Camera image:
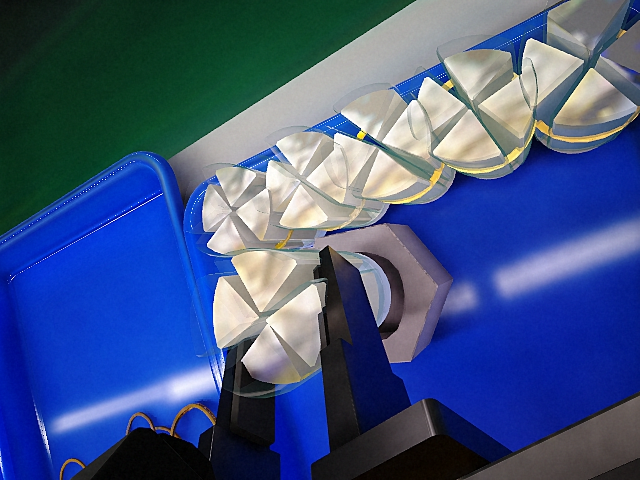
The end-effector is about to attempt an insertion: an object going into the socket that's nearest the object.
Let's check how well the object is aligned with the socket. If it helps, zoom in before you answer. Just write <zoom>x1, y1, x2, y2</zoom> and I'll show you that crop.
<zoom>160, 160, 440, 440</zoom>
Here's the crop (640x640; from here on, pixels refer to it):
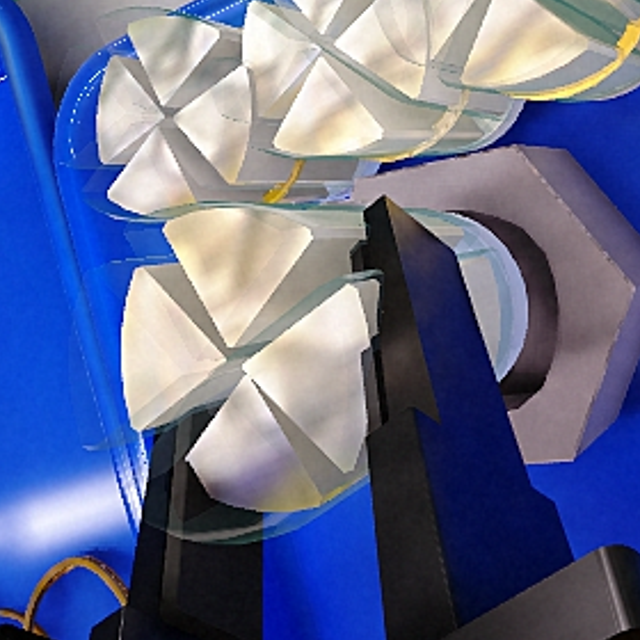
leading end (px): (438, 306)
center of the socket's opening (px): (458, 313)
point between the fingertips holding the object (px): (305, 318)
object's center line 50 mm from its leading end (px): (308, 342)
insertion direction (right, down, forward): [0.44, 0.00, 0.90]
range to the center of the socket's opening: 20.8 cm
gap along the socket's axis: 13.7 mm
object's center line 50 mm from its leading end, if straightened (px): (308, 345)
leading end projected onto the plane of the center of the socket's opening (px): (463, 298)

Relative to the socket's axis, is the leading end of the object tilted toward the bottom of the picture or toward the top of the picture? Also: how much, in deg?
down, 0.4°

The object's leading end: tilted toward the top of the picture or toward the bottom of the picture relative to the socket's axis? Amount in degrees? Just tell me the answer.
down, 0.4°

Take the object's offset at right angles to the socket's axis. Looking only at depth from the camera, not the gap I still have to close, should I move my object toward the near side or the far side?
Toward the far side.

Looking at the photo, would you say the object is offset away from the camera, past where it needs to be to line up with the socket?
No

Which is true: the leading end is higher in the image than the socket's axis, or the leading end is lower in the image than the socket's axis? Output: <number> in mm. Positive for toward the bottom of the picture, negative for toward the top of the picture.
-2.4

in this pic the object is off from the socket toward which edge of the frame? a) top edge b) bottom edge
a
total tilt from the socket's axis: 0.4°
